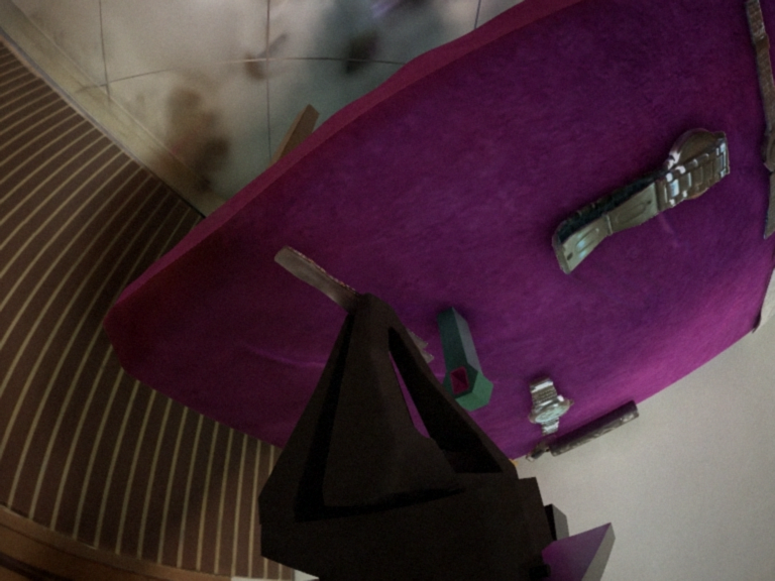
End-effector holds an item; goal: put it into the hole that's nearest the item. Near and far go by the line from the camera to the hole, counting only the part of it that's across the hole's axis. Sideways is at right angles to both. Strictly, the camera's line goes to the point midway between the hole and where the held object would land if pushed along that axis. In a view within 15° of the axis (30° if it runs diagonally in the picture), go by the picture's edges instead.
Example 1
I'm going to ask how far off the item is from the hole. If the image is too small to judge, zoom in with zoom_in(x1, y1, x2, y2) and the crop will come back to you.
zoom_in(390, 310, 500, 420)
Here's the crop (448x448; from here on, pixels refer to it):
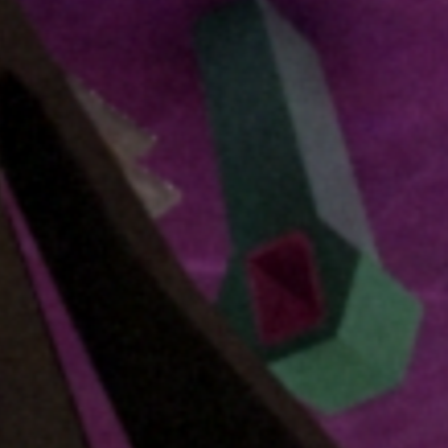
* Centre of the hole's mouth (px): (283,286)
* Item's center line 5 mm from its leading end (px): (128,163)
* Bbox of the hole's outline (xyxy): [249, 235, 319, 338]
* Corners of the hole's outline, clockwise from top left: (249,260), (302,235), (319,314), (264,338)
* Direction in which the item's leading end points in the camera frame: [0.64, 0.50, 0.58]
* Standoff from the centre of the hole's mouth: 2.60 cm
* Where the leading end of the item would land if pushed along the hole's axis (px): (268,270)
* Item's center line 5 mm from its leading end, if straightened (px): (129,161)
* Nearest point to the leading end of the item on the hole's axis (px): (170,199)
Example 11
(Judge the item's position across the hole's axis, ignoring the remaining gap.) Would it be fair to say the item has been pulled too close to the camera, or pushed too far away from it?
pushed
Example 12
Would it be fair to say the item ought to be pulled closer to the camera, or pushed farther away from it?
pulled
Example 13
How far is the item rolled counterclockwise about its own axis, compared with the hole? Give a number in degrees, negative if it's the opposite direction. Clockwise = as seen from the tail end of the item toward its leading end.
11
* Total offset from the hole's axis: 0.35 cm
